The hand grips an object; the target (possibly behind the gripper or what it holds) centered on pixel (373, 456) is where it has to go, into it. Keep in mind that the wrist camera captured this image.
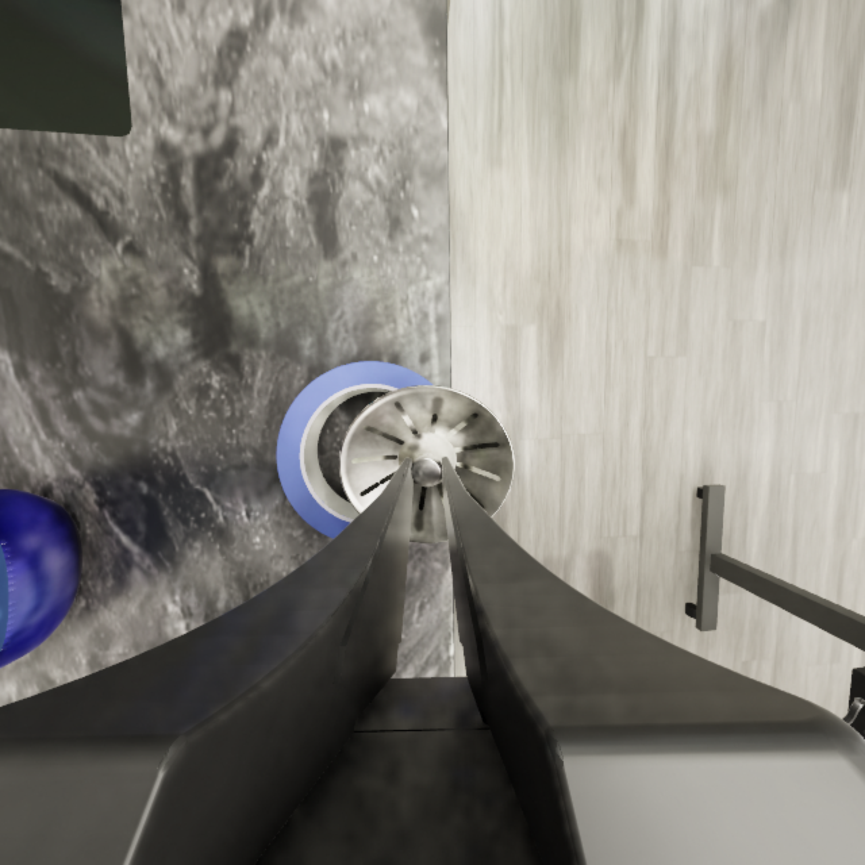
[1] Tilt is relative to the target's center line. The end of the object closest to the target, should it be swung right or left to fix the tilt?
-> It should be swung left.

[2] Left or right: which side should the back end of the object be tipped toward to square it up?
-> Right

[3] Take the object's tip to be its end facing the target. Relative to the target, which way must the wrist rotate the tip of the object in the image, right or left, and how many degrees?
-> Left, 4.8 degrees

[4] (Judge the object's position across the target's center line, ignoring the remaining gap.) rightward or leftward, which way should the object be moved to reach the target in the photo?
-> leftward

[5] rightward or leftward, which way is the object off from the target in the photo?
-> rightward

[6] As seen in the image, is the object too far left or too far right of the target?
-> Too far right

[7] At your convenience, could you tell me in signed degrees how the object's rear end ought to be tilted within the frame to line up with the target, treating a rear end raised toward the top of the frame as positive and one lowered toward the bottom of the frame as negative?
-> +16.3°

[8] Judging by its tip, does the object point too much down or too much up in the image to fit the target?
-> up
